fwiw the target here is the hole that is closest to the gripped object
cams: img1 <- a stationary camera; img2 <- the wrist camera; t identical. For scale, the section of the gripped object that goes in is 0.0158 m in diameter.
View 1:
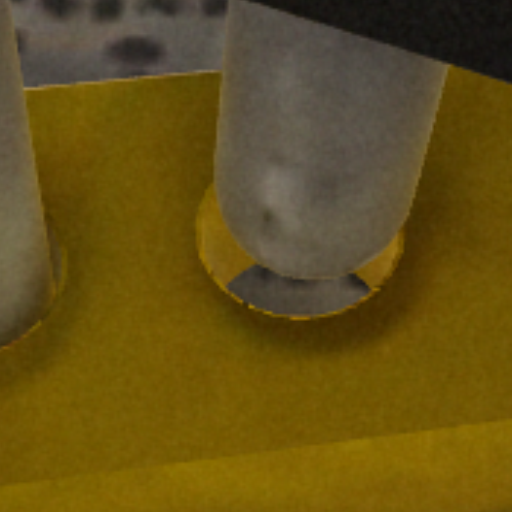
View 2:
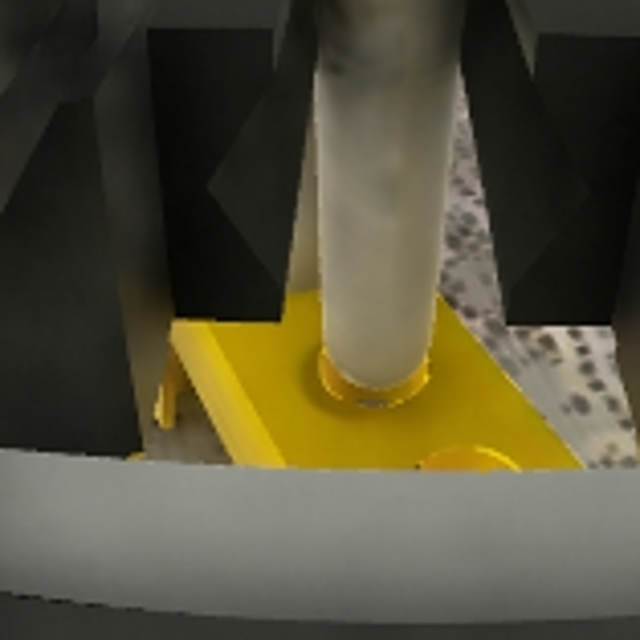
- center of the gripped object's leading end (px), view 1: (308, 217)
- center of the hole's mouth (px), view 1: (300, 228)
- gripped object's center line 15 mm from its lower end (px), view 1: (325, 117)
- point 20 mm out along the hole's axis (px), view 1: (305, 87)
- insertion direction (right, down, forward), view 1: [-0.11, 0.54, 0.84]
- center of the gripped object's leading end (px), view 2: (376, 360)
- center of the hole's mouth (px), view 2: (373, 364)
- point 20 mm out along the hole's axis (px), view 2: (376, 265)
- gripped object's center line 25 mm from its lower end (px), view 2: (381, 240)
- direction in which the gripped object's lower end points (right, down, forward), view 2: [-0.02, 0.78, 0.62]
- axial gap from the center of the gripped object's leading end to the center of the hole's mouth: 1.4 mm
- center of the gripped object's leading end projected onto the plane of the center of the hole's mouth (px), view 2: (376, 366)
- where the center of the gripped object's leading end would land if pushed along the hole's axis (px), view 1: (307, 226)
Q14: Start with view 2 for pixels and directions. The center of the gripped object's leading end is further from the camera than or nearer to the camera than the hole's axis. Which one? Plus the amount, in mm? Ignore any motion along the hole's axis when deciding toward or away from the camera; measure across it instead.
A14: nearer, 0.5 mm
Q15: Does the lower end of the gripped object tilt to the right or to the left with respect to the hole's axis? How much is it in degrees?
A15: 0 deg
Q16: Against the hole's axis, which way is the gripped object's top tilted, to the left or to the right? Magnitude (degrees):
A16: 0 deg
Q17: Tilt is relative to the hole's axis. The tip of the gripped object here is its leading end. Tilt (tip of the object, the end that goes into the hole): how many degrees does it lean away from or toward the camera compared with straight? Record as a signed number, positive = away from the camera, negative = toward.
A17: 4°
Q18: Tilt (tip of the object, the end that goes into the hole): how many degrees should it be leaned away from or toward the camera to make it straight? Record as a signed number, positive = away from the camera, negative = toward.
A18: -4°
